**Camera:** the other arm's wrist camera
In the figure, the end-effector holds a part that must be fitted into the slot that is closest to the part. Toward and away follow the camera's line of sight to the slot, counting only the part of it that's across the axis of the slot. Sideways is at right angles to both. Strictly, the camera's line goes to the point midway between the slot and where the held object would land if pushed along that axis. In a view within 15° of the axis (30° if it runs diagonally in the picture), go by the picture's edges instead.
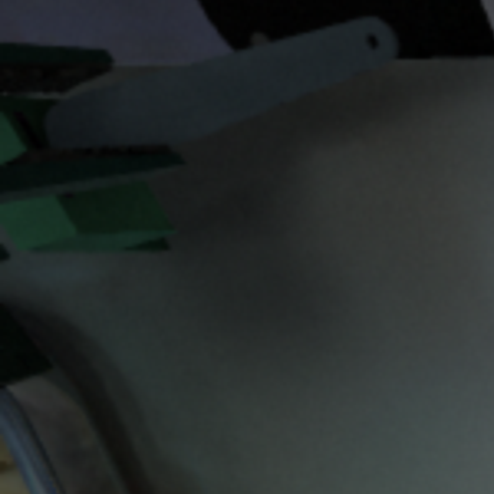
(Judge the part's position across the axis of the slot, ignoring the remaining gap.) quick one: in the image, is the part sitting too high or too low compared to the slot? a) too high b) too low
a
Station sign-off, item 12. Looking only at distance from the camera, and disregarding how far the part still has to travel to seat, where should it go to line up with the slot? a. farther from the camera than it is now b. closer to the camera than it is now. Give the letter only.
b
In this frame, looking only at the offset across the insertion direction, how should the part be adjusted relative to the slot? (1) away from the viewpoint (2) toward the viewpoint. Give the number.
2
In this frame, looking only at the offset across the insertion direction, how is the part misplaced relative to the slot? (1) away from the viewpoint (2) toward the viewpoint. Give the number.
1
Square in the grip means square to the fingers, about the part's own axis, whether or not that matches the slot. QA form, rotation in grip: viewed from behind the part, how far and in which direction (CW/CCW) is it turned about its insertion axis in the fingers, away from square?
7° CW
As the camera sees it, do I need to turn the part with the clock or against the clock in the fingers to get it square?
against
